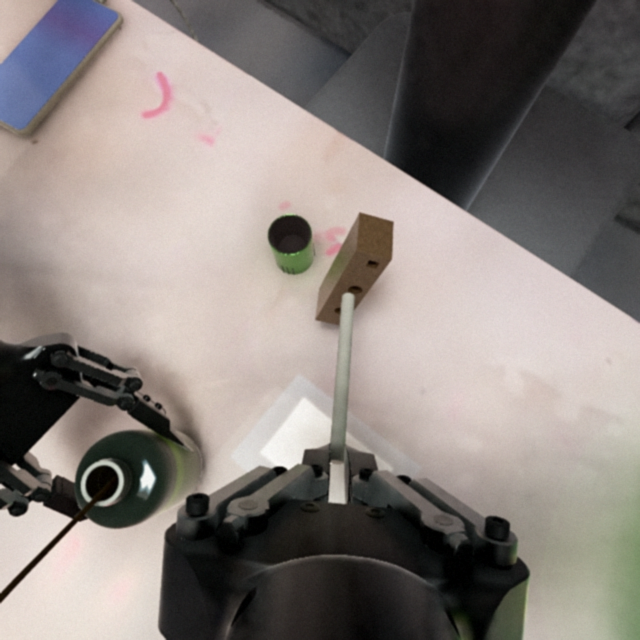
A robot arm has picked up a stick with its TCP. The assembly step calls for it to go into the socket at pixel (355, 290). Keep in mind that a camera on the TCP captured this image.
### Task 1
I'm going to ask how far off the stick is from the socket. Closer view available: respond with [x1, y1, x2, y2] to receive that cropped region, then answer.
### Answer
[280, 250, 390, 360]
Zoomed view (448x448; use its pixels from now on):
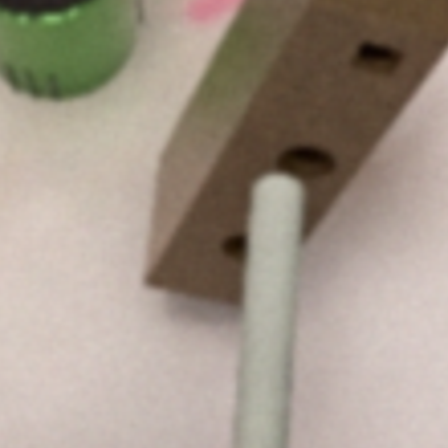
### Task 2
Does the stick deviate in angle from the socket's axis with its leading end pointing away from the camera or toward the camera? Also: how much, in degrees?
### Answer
Away, 5.3°
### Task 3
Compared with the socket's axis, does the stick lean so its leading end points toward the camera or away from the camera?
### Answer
Away
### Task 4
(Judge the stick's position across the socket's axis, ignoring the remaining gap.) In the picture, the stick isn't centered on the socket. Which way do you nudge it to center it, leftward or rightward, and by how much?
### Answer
Rightward, 4 mm
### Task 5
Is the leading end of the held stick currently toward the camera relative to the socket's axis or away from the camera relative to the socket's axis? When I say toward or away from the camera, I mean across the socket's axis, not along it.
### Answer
Toward
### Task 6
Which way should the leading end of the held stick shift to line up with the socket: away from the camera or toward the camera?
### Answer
Away
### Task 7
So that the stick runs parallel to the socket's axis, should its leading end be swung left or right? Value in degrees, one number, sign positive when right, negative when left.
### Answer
0.9
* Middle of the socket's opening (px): (306, 162)
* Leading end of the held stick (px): (278, 188)
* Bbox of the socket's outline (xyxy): [276, 146, 336, 178]
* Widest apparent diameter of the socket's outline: 59 px
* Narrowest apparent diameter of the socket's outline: 31 px
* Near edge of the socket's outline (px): (307, 146)
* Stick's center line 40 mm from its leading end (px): (262, 413)
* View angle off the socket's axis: 58.0°
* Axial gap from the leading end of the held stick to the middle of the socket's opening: 13 mm
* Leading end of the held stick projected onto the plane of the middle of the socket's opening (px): (284, 120)
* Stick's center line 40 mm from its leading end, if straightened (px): (257, 424)
